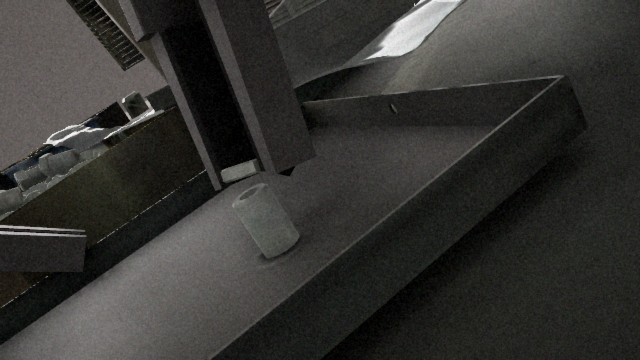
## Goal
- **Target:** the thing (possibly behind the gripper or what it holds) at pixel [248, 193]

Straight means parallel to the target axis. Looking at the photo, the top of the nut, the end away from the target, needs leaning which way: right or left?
left
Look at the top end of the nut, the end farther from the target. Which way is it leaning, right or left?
Right
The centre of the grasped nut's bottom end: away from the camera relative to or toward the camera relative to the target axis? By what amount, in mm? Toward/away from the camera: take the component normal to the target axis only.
away, 1.8 mm
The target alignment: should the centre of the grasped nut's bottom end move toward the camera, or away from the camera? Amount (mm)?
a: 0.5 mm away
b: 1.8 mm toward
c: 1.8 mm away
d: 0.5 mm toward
b
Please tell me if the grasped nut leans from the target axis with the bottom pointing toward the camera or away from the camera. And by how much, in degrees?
toward, 13.5°
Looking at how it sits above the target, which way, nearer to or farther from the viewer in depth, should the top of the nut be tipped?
Toward the viewer
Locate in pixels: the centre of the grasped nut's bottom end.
(256, 173)
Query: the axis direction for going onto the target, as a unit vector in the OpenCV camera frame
[0.48, 0.82, 0.30]
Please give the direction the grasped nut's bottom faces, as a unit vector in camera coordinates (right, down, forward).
[0.31, 0.95, 0.04]
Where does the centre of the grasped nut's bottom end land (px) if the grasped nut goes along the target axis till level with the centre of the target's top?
(262, 183)
